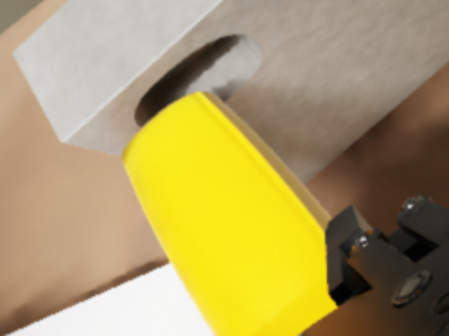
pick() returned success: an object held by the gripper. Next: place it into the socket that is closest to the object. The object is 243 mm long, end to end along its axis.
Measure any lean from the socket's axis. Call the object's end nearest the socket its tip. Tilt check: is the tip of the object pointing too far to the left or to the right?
left

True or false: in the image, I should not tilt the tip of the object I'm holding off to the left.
True

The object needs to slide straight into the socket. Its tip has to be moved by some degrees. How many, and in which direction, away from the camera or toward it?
4 degrees, away from the camera.

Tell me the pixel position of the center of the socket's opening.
[200, 85]

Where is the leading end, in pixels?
[164, 120]

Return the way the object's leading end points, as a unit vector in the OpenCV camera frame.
[-0.61, -0.71, 0.35]

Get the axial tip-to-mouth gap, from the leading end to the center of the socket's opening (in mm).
2.6 mm

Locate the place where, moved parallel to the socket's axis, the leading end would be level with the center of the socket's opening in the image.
[158, 111]

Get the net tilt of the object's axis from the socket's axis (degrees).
5°
